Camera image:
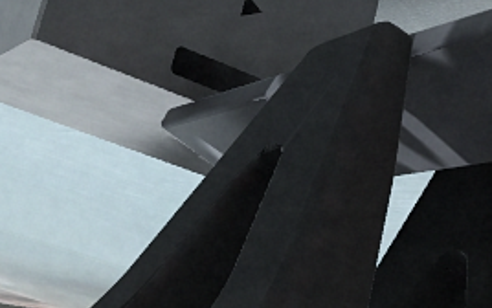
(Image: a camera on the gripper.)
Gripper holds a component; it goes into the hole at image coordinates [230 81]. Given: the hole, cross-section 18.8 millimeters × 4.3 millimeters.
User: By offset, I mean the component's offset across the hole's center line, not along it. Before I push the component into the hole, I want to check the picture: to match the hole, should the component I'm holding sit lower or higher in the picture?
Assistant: higher
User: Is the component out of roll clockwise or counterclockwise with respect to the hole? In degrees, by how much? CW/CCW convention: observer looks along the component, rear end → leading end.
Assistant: clockwise, 15.7°
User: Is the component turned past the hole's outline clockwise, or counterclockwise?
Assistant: clockwise
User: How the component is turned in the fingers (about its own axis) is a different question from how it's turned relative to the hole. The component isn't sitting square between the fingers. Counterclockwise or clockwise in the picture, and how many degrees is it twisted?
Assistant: Clockwise, 6.4°
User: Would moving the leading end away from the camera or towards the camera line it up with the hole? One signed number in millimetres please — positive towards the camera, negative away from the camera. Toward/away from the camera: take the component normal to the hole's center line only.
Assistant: -8.0
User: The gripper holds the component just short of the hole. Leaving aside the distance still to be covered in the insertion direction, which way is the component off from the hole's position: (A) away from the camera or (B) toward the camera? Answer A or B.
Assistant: B
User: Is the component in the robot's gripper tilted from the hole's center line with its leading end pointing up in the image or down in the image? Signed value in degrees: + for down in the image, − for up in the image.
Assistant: 0.8
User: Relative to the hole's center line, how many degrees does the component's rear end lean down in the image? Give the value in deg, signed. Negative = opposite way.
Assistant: -0.8
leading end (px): (215, 153)
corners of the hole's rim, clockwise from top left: (177, 44), (287, 89), (280, 116), (169, 72)
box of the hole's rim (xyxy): [169, 44, 287, 116]
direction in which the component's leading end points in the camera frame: [-0.46, 0.08, 0.88]
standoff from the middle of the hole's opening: 5.5 mm
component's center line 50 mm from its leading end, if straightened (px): (430, 111)
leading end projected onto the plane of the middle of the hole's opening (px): (198, 156)
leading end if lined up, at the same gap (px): (247, 75)
